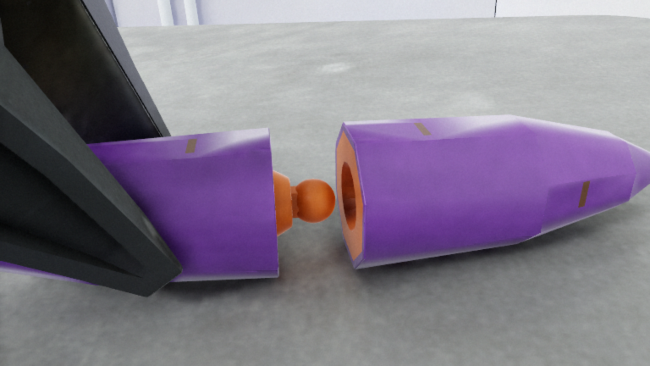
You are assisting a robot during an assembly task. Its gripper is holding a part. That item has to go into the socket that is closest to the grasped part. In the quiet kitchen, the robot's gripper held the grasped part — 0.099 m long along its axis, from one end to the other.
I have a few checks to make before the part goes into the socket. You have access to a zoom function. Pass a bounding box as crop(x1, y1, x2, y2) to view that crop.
crop(160, 100, 380, 320)
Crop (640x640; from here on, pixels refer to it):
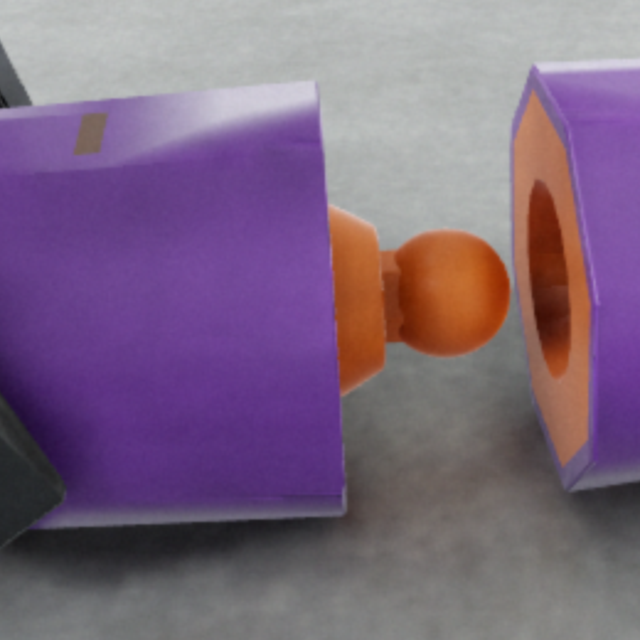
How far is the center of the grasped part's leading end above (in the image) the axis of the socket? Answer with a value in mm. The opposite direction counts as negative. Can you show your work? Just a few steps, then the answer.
Leading end at (509,288), socket at (549,279)
Gap along the axis ≈ 3.4 mm
Pushed straight in, it lands at (549,284)
Its miss has a component of 4.2 px toward the bottom of the picture
Scale that way ≈ 11.78 px/mm
Offset = 4.2 / 11.78 = 0.4 mm
Answer: -0.4
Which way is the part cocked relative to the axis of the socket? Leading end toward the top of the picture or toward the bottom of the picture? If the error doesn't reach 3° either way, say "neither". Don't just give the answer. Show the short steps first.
Leading end at (509,288)
30 mm back along its center line: (151,312)
If it were straight, that would be at (151,328)
The difference has a component of 15.9 px toward the top of the picture
At about 12.13 px/mm, that's 15.9 / 12.13 = 1.3 mm
Its tail end leans asin(1.3 / 30) = 2° that way, so its leading end points toward the bottom of the picture
Answer: neither
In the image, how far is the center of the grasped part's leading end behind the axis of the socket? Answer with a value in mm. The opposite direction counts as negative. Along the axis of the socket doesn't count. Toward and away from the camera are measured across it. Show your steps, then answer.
Leading end at (509,288), socket at (549,279)
Gap along the axis ≈ 3.4 mm
Pushed straight in, it lands at (549,284)
Its miss has a component of 0.3 px away from the viewer
Scale that way ≈ 2.12 px/mm
Offset = 0.3 / 2.12 = 0.1 mm
Answer: 0.1
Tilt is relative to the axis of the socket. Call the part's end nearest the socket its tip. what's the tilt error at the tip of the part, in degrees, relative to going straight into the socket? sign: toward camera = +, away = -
+2°
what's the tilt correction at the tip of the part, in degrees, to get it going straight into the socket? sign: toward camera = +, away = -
-2°
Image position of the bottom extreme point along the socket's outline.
(560,378)
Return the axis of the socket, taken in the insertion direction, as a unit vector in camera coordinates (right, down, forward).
[0.98, -0.11, 0.14]
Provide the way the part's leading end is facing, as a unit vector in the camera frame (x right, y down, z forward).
[0.99, -0.06, 0.10]
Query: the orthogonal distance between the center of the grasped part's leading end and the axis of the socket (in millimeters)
0.4 mm
